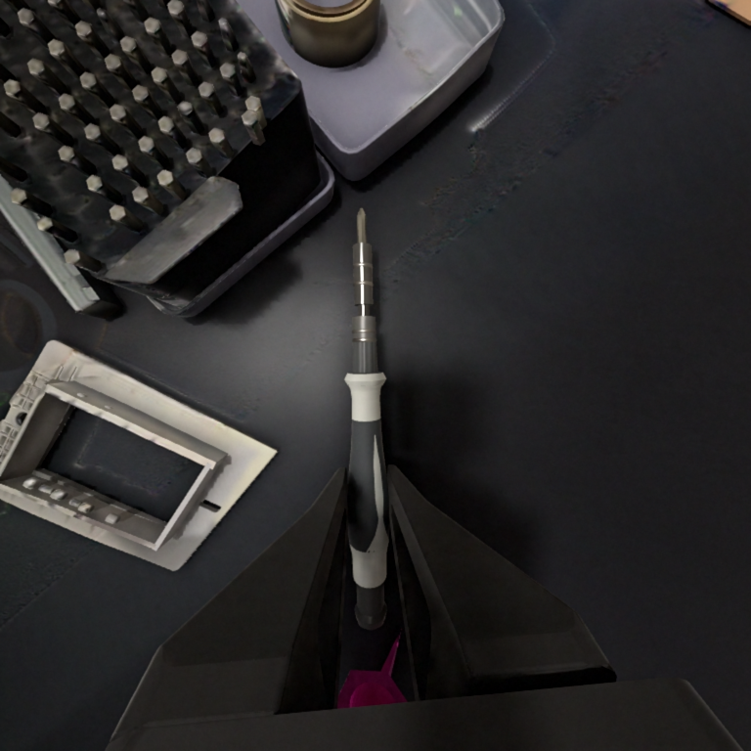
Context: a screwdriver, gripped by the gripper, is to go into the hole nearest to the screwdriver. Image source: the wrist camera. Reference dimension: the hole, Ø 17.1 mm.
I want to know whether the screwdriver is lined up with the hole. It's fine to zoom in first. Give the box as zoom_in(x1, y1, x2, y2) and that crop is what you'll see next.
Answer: zoom_in(230, 381, 600, 751)
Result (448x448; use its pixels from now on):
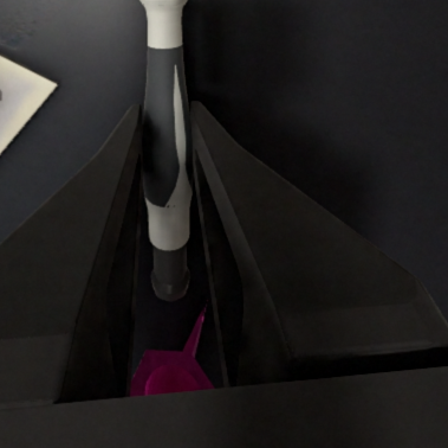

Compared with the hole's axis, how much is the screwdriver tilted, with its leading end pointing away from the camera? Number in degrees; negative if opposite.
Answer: 9

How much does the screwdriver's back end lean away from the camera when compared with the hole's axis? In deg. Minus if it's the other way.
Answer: -9

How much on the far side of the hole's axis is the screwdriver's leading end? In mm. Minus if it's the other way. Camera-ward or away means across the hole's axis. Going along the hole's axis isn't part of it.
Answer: 20.1

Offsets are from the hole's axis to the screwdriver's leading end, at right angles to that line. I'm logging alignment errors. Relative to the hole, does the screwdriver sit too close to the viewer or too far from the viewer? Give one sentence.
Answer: It sits too far from the viewer.

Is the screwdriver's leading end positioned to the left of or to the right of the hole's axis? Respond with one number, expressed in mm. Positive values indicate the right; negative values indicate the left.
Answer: -9.0

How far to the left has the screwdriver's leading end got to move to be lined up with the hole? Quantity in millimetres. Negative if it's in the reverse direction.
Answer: -9.0
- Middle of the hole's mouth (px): (174, 398)
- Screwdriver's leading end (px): (170, 283)
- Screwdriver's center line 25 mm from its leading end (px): (169, 215)
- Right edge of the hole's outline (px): (204, 413)
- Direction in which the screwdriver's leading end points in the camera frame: [0.02, 1.00, 0.08]
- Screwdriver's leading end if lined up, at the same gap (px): (185, 352)
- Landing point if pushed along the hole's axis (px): (162, 320)
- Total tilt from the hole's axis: 16°
